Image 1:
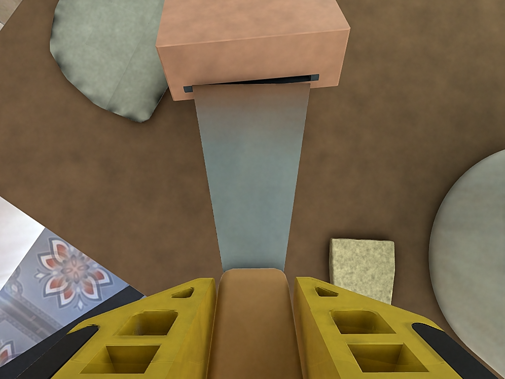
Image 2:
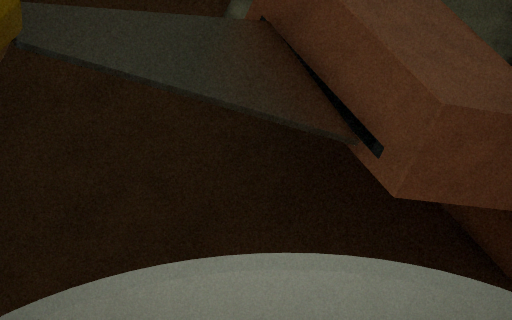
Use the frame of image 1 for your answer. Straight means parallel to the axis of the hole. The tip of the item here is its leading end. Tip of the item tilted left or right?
Right

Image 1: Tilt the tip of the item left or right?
Left

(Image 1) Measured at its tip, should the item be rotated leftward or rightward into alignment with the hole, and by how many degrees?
Leftward, 4°

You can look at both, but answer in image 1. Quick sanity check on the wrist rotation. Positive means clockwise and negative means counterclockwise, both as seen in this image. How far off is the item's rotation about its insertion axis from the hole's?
2°
